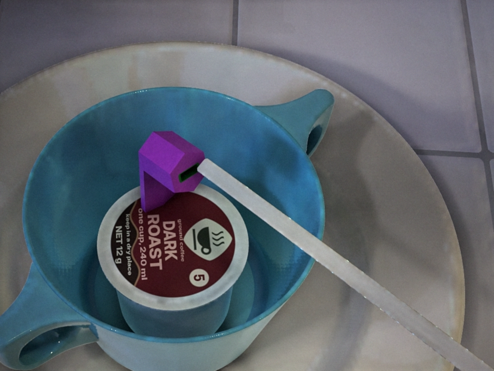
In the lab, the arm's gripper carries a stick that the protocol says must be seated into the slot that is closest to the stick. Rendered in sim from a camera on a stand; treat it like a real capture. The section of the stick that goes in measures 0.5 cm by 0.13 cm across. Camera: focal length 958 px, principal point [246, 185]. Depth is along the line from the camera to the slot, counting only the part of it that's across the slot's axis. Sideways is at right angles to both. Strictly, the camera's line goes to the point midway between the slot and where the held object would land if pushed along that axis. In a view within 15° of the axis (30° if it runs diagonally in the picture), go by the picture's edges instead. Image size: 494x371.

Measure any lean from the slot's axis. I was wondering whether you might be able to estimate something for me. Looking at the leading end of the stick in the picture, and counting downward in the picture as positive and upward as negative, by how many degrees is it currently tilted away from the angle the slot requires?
-2°
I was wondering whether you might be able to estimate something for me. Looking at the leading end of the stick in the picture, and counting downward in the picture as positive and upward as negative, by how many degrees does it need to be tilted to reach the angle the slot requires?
+2°
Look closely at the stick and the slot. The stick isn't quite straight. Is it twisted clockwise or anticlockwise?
anticlockwise
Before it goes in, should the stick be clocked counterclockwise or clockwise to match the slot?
clockwise
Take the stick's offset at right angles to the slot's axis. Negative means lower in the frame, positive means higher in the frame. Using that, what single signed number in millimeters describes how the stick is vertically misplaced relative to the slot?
+4.2 mm
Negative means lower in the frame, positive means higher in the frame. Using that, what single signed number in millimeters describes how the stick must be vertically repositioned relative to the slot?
-4.2 mm
